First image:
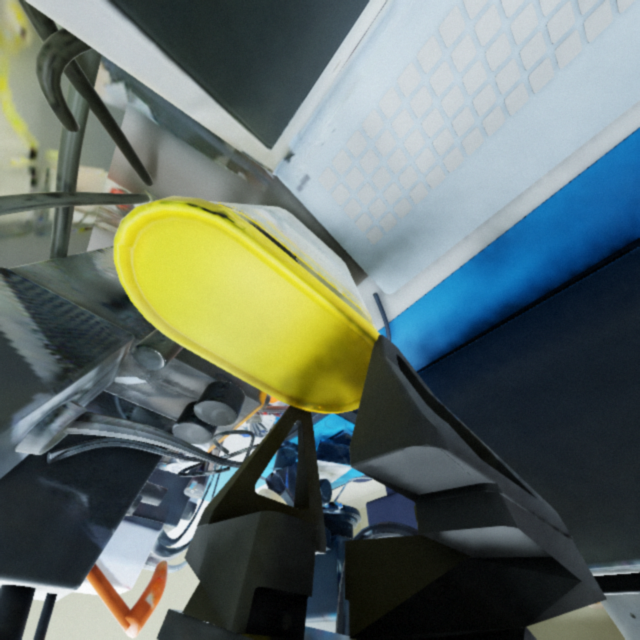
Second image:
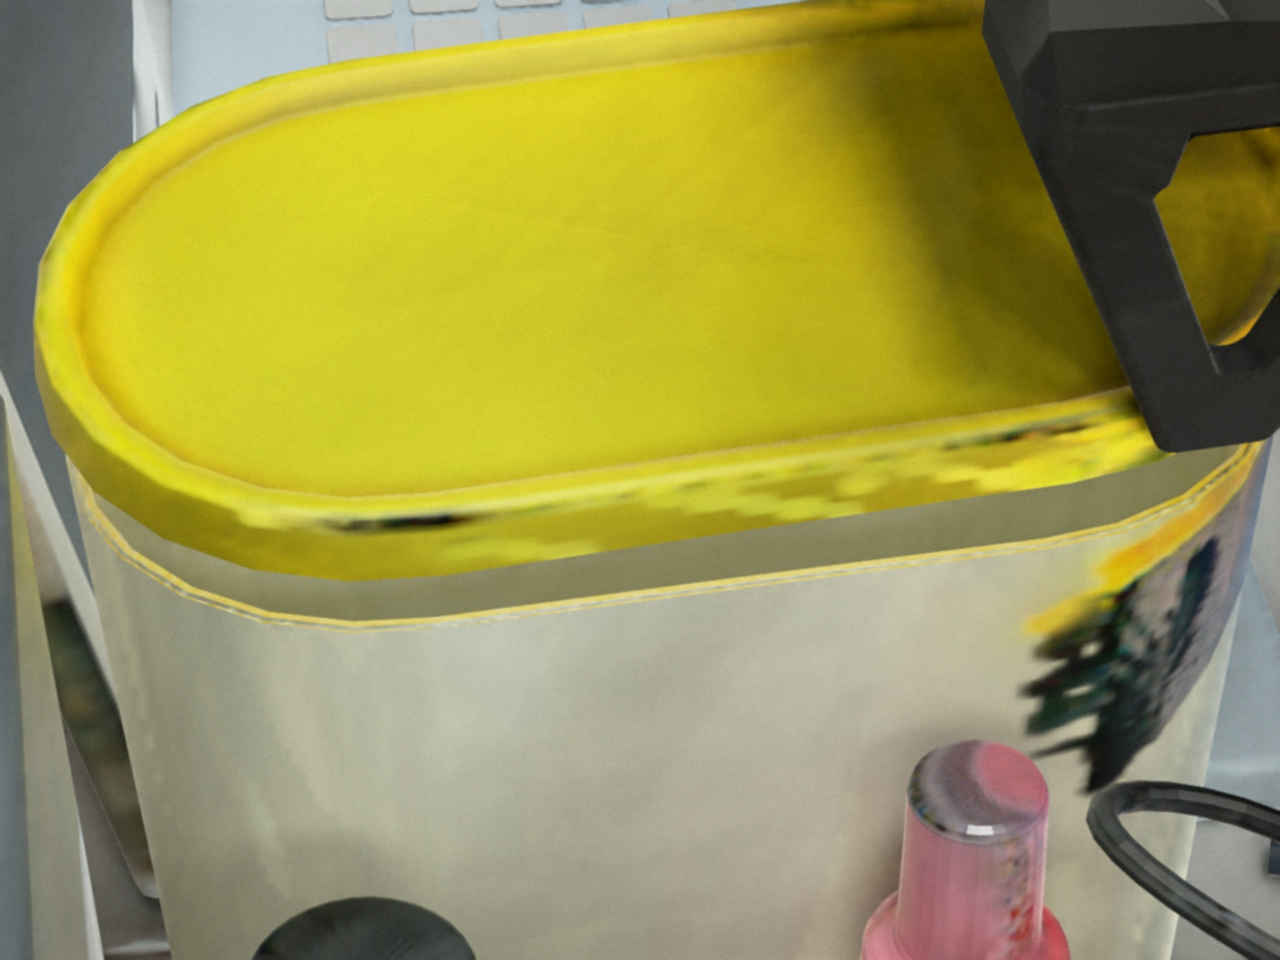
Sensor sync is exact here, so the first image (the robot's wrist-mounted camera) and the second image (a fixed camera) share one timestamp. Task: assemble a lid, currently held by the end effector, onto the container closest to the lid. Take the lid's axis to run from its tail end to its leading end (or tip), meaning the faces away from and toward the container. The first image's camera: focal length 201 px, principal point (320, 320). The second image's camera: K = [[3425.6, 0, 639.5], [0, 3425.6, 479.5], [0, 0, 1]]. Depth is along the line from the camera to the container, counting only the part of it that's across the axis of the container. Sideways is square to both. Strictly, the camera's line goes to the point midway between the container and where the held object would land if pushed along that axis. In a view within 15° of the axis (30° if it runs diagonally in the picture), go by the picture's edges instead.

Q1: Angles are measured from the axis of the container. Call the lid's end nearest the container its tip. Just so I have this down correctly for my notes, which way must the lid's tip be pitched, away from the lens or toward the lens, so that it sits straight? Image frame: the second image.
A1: Toward
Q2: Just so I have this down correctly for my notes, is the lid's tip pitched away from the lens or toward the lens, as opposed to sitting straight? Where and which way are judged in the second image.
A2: Away
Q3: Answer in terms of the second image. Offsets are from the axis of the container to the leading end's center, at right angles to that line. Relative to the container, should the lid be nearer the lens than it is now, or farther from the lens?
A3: Farther
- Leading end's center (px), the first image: (271, 328)
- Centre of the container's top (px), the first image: (276, 314)
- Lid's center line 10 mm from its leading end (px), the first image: (266, 339)
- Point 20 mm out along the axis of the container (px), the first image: (269, 331)
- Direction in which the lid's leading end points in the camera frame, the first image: [0.10, -0.56, 0.82]
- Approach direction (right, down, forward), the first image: [0.03, -0.51, 0.86]
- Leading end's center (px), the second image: (686, 292)
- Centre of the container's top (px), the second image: (679, 381)
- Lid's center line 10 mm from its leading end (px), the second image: (686, 233)
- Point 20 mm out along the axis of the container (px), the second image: (679, 258)
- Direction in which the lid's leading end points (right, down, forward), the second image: [0.01, 0.70, 0.71]
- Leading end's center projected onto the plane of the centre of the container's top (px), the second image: (686, 385)
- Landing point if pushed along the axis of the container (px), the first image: (276, 316)
